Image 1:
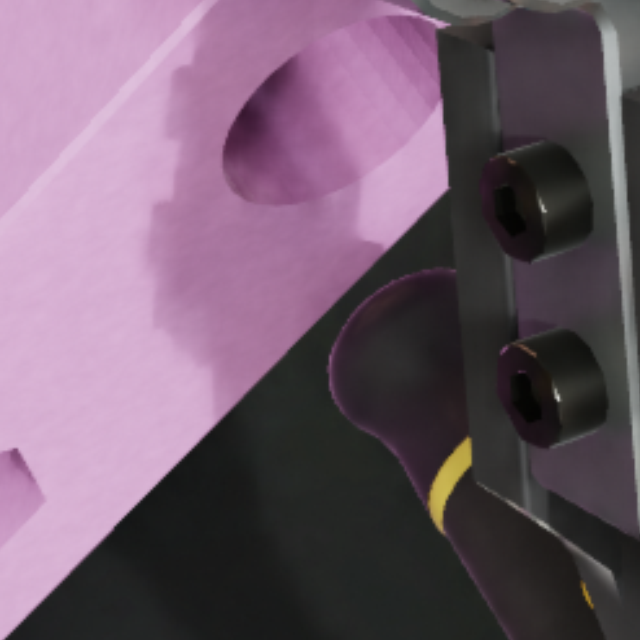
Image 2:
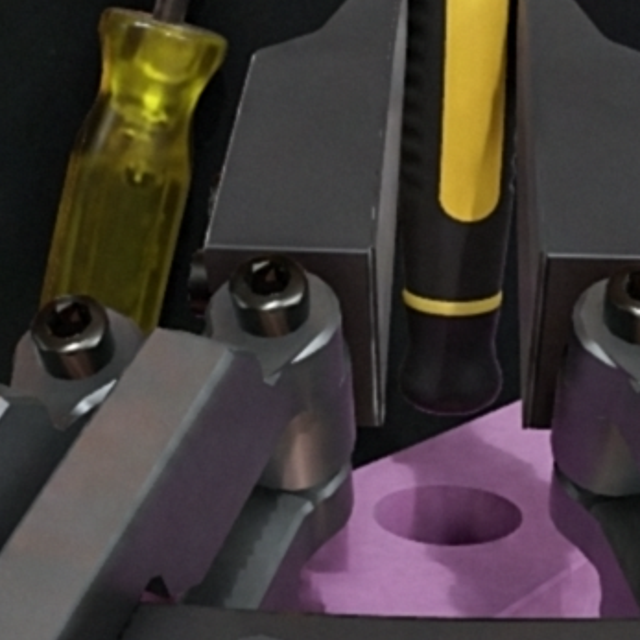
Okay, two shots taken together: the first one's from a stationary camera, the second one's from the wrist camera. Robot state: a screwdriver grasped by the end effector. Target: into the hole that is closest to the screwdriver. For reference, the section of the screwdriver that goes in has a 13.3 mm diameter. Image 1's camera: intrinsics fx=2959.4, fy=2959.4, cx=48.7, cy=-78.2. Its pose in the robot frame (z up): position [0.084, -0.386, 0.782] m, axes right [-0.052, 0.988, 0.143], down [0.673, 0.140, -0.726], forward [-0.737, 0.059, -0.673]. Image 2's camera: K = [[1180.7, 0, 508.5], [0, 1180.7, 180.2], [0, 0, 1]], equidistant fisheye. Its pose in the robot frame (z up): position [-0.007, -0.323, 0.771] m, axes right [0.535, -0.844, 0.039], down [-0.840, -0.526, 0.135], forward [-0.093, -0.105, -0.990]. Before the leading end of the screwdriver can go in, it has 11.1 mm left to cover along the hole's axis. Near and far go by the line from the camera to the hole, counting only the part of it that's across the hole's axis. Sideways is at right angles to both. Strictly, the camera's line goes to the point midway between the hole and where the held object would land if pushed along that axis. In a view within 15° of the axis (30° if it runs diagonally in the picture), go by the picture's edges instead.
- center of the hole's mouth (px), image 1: (338, 112)
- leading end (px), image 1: (393, 322)
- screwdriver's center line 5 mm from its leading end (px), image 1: (433, 372)
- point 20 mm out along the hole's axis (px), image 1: (494, 329)
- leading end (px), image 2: (449, 401)
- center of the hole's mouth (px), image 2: (447, 513)
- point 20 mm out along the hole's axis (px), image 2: (454, 355)
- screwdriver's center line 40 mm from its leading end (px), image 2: (459, 83)
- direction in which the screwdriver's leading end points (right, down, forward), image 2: [-0.04, 0.98, 0.21]
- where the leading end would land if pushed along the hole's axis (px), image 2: (445, 483)
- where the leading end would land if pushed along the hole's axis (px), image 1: (313, 205)
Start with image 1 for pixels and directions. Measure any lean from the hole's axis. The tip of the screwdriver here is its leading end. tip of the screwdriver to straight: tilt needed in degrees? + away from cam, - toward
-3°
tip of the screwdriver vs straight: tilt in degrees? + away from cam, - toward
+3°
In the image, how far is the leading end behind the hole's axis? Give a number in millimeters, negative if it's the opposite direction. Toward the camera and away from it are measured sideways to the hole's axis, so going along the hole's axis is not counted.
+8.3
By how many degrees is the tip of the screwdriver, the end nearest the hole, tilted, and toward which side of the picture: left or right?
3° to the left
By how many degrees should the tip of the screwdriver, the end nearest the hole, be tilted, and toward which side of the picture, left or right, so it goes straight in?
3° to the right
